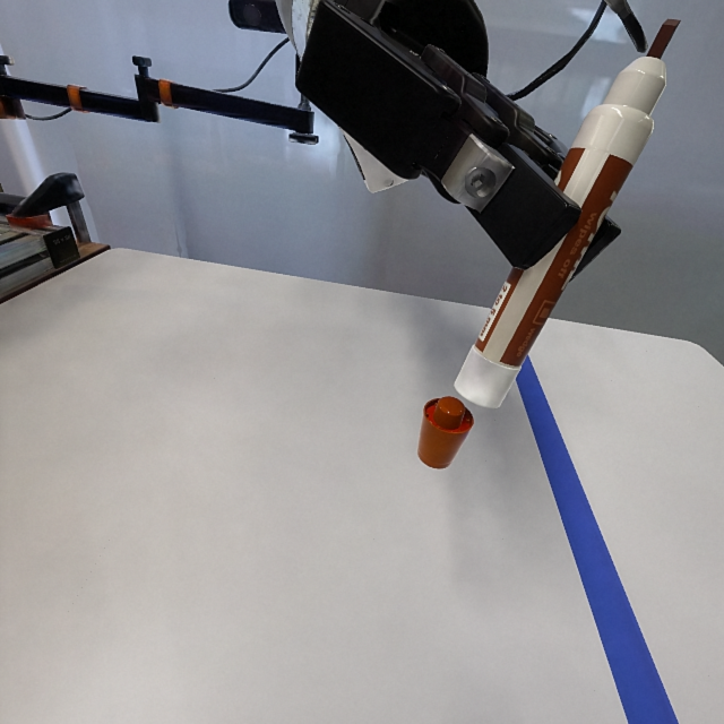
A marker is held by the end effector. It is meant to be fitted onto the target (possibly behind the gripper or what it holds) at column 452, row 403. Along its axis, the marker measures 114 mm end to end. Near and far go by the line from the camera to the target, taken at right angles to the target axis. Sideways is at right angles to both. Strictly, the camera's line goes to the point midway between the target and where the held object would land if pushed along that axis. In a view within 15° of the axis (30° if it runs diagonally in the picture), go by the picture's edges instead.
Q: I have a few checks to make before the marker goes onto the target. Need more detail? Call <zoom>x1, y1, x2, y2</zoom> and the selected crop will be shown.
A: <zoom>430, 290, 560, 420</zoom>
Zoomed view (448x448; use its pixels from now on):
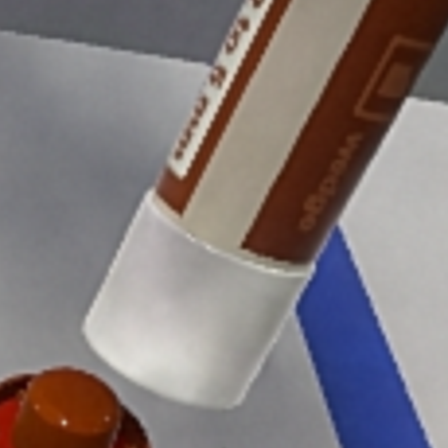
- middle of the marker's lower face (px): [161, 361]
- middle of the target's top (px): [77, 393]
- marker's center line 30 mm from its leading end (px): [293, 109]
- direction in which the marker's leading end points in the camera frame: [-0.31, 0.86, 0.41]
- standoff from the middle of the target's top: 2.7 mm
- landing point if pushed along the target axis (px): [153, 380]
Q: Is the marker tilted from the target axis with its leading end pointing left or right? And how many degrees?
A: left, 6°
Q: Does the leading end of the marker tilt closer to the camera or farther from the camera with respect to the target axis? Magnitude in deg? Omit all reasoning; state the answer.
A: closer, 13°
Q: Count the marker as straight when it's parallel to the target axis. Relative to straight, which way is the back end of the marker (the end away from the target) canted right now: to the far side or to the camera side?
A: Far side
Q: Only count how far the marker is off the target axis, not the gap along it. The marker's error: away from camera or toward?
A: Away from the camera.
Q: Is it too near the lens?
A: No
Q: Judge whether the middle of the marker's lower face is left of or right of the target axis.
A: right
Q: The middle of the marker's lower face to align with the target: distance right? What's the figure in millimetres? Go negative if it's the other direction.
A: -6.9
